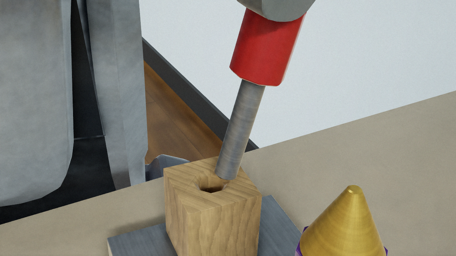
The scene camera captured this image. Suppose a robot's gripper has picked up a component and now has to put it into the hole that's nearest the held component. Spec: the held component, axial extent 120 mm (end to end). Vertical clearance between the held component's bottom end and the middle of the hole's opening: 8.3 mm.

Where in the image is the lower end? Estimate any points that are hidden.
[225, 174]

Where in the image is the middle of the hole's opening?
[211, 180]

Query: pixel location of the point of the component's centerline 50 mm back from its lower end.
[264, 48]

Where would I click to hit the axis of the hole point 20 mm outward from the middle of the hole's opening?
[211, 138]

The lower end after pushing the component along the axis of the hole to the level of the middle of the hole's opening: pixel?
[224, 192]

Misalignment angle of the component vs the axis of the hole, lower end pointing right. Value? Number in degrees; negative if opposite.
-14

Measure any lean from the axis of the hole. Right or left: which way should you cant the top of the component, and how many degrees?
Left, 14 degrees

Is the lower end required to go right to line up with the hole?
no

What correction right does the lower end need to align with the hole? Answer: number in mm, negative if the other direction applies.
-5

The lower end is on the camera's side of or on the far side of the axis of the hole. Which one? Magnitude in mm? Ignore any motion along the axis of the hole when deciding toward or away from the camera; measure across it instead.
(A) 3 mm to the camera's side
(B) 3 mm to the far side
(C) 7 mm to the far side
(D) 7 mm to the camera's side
D

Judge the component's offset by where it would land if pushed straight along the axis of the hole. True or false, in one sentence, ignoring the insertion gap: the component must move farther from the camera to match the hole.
True, it must move farther from the camera.

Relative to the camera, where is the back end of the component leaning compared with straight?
Away from the camera

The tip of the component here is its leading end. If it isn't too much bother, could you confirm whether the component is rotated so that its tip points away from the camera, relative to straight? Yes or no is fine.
No

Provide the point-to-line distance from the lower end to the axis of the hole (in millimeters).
9 mm

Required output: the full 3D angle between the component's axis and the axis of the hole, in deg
16 degrees
